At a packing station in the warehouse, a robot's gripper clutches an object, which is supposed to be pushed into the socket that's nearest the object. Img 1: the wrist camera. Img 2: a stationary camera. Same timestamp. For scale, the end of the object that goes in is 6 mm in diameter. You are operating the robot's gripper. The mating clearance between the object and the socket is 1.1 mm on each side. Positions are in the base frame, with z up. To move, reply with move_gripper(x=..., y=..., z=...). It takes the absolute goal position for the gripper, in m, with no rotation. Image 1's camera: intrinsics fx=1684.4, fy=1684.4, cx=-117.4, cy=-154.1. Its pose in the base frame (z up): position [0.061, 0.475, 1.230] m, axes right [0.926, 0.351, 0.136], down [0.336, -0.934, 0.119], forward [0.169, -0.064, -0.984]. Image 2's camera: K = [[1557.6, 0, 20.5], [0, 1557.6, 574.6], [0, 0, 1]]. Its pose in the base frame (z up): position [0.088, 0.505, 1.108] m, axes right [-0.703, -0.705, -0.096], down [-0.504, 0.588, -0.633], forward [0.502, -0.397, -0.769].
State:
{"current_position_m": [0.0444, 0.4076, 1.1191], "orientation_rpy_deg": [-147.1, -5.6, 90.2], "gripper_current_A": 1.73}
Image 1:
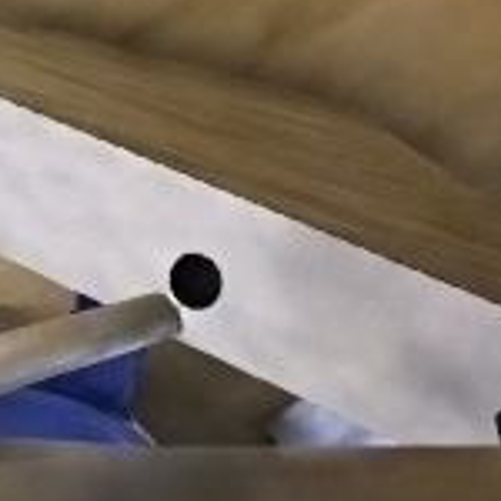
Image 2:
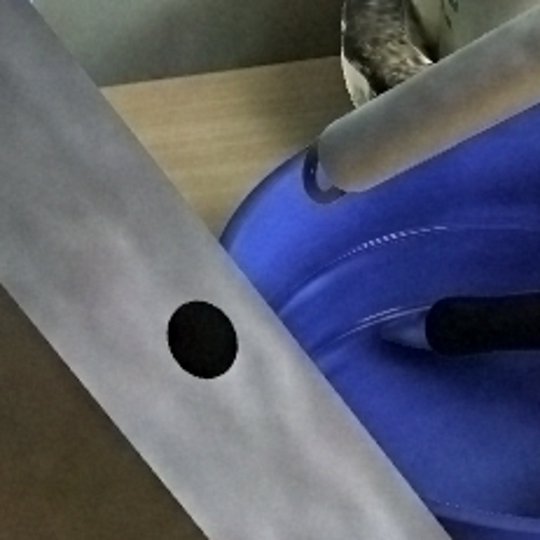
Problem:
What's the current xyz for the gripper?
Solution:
[0.0444, 0.4076, 1.1191]
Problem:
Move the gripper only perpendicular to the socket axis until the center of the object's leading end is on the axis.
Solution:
move_gripper(x=0.0387, y=0.4051, z=1.1142)
